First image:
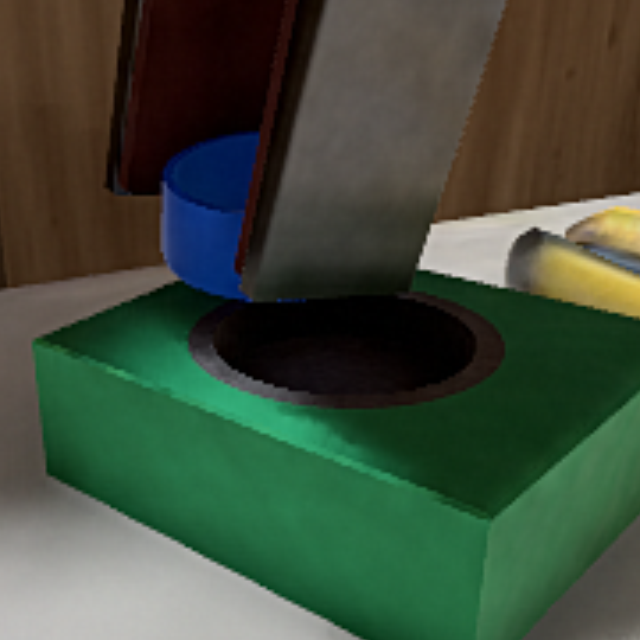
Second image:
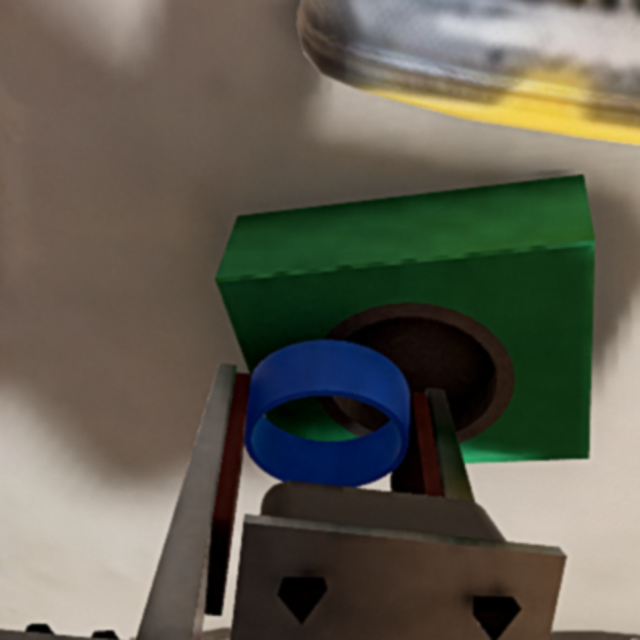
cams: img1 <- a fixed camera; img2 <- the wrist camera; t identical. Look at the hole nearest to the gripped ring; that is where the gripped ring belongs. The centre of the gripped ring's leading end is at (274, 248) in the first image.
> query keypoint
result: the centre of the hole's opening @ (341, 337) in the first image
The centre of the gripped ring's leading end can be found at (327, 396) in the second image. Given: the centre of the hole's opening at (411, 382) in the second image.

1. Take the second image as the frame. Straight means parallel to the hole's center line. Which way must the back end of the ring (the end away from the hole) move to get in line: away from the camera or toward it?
Toward it

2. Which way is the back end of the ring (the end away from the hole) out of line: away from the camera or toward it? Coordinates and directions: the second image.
Away from the camera

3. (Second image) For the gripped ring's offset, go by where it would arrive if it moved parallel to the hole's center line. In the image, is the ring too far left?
Yes

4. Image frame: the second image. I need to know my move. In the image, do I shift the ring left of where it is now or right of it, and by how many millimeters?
Right of it, 16.6 mm

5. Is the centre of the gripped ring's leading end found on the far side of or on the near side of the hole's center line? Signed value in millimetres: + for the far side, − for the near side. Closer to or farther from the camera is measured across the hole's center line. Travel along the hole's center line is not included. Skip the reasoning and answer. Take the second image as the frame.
-1.1
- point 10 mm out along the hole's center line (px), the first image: (344, 268)
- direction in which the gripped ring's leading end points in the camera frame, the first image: [0.07, 0.83, 0.56]
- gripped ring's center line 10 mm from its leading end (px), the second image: (326, 435)
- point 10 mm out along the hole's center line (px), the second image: (408, 416)
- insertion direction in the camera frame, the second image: [0.14, -0.72, 0.68]
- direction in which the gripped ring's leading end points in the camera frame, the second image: [0.04, -0.77, 0.63]
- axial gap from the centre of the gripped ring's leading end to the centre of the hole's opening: 8.2 mm
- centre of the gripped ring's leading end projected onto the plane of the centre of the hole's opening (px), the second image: (332, 369)
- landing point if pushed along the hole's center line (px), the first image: (274, 300)

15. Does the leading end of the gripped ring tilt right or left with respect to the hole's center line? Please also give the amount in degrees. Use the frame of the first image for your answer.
0 degrees
